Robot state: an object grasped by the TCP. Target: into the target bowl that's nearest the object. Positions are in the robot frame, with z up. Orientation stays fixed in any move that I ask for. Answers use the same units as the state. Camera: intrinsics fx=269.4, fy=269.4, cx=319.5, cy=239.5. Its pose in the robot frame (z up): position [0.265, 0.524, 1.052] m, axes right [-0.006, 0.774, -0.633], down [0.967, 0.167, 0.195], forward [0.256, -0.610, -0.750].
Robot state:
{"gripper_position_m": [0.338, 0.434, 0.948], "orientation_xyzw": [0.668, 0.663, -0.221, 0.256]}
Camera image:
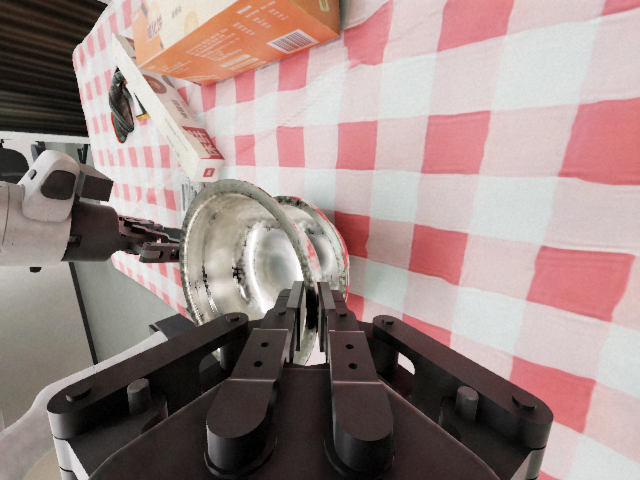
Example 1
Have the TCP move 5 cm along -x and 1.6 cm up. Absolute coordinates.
[0.288, 0.434, 0.964]

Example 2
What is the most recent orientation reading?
[0.668, 0.663, -0.221, 0.256]
